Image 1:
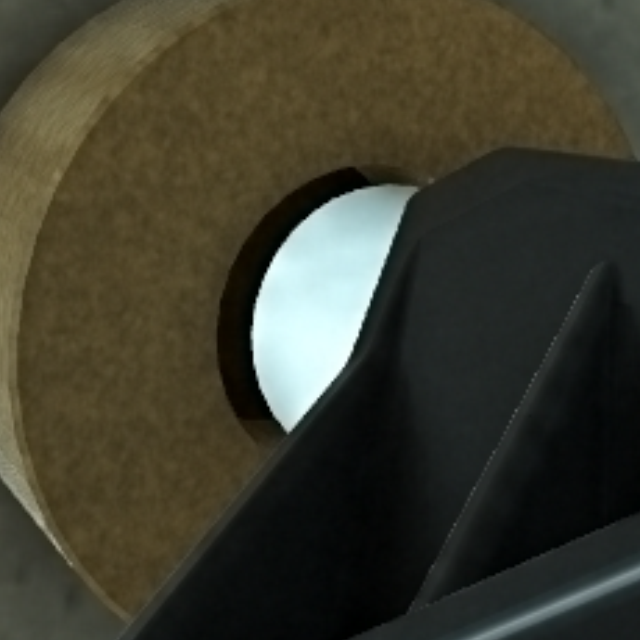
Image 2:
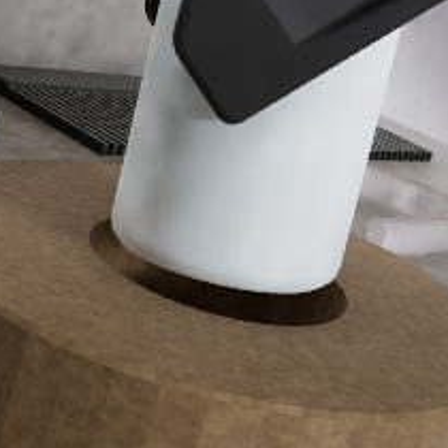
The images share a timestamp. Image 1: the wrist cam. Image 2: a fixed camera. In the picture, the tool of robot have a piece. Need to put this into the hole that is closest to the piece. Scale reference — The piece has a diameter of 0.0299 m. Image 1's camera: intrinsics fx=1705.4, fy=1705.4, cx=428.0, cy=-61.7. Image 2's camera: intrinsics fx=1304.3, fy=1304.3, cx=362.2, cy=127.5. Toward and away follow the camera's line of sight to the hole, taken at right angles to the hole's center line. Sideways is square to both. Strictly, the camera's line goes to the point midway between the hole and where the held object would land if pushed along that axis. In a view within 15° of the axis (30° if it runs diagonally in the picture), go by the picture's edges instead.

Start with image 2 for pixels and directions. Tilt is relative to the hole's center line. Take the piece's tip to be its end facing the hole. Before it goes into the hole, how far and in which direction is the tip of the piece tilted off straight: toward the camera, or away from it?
3° toward the camera

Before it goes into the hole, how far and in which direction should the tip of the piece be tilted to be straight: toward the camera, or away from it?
3° away from the camera

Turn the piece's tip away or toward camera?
away

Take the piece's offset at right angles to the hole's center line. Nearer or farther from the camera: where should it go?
farther

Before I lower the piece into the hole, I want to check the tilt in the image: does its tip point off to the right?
Yes

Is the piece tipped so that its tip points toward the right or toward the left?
Its tip points toward the right.
